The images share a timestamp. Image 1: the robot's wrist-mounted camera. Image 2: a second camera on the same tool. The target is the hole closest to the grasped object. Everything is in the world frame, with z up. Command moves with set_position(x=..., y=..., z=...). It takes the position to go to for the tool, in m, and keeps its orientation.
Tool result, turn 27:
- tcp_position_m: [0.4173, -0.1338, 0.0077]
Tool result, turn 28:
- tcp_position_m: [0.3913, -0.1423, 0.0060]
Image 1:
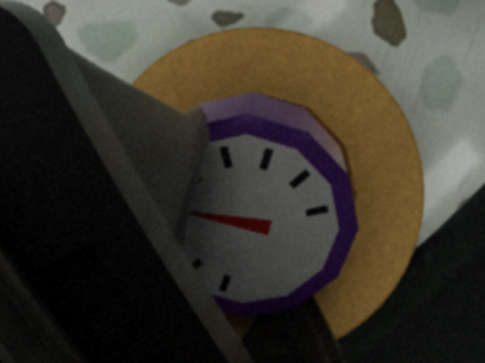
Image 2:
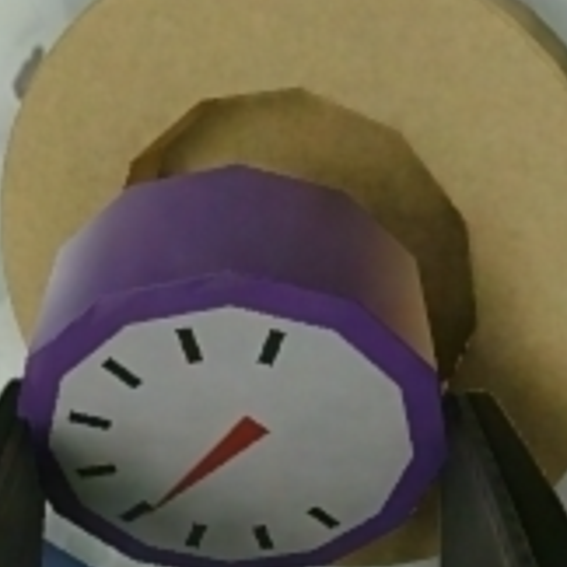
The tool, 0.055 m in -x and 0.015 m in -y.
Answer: set_position(x=0.3363, y=-0.1573, z=0.0060)

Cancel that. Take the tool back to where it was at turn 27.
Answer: set_position(x=0.4173, y=-0.1338, z=0.0077)

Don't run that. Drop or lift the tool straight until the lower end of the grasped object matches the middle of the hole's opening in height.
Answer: set_position(x=0.3913, y=-0.1423, z=-0.0070)
